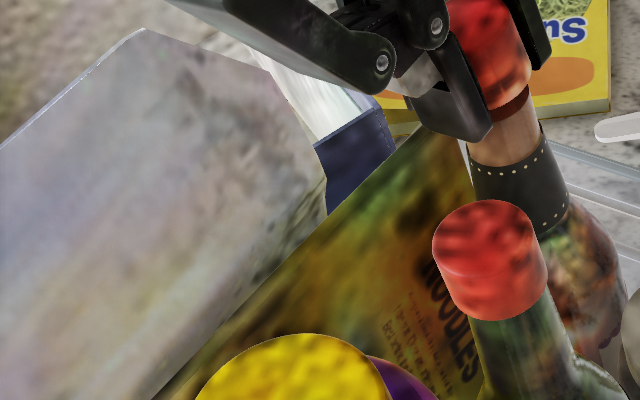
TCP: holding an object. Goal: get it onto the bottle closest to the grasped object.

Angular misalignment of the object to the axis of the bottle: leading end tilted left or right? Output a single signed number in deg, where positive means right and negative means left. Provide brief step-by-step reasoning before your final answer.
Leading end at (486, 79)
20 mm back along its center line: (464, 25)
If it were straight, that would be at (469, 24)
The difference has a component of 5.6 px left
At about 3.83 px/mm, that's 5.6 / 3.83 = 1.5 mm
Its rear end leans asin(1.5 / 20) = 4° that way, so its leading end points right
So: +4

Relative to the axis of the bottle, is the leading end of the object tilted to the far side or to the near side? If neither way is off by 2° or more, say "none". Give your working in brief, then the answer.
If it were straight, the object would be seen about 49° from end-on
It's seen about 50° from end-on
Its rear end leans 50 - 49 = 1° to the far side, so its leading end points to the near side
So: none
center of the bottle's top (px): (491, 96)
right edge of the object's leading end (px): (530, 62)
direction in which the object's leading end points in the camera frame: [0.38, 0.64, 0.67]
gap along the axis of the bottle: 6.4 mm
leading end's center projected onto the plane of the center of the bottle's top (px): (491, 95)
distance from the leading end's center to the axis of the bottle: 0.3 mm
